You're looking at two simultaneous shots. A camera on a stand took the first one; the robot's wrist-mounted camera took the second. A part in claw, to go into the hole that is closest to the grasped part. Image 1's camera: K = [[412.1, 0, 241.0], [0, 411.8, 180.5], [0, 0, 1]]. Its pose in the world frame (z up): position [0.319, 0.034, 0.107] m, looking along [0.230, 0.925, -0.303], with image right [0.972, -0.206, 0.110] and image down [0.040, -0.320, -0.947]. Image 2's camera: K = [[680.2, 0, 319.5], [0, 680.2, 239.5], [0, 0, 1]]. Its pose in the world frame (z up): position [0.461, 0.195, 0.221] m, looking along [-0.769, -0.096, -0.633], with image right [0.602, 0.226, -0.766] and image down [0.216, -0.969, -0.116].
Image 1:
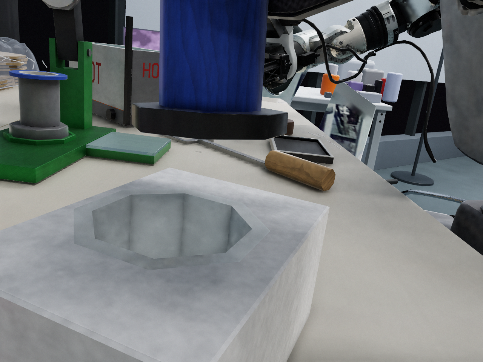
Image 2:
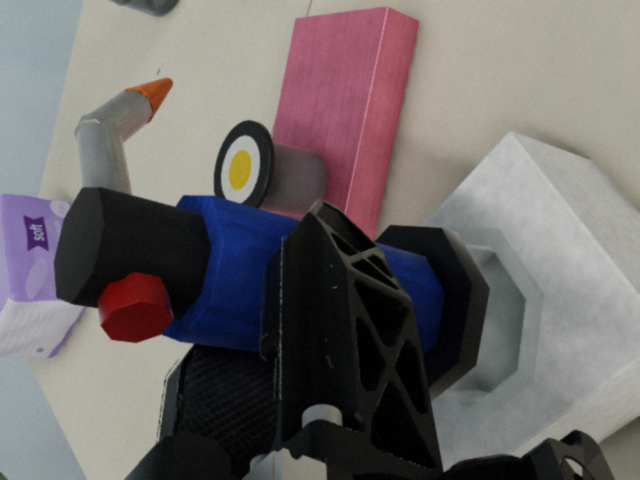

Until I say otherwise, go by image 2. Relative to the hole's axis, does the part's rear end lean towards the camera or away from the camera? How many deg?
away, 0.6 degrees

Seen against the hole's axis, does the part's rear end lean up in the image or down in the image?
up

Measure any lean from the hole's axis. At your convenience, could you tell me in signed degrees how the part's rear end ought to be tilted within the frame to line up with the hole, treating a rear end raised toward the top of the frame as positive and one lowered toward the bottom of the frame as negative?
-5.3°

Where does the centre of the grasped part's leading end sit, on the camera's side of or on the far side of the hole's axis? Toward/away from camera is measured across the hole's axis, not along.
camera's side

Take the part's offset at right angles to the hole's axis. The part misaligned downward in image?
No

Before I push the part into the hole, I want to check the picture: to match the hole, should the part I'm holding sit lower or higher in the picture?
lower
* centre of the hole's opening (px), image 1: (172, 219)
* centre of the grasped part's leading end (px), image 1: (209, 129)
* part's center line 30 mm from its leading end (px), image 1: (213, 31)
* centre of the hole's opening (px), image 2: (454, 321)
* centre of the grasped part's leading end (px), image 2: (415, 313)
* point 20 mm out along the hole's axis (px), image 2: (410, 318)
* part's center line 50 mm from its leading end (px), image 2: (266, 282)
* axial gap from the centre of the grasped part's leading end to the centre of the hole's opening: 30 mm
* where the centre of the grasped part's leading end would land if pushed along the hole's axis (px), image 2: (483, 318)
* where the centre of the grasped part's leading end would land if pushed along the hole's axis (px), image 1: (201, 215)

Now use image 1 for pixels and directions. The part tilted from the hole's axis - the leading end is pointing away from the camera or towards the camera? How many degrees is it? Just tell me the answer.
towards, 4.8 degrees

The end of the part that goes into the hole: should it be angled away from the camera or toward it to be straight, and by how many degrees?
Away from the camera, 4.8°

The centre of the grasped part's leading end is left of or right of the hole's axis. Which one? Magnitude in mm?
right, 10 mm

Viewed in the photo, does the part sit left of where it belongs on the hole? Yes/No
No
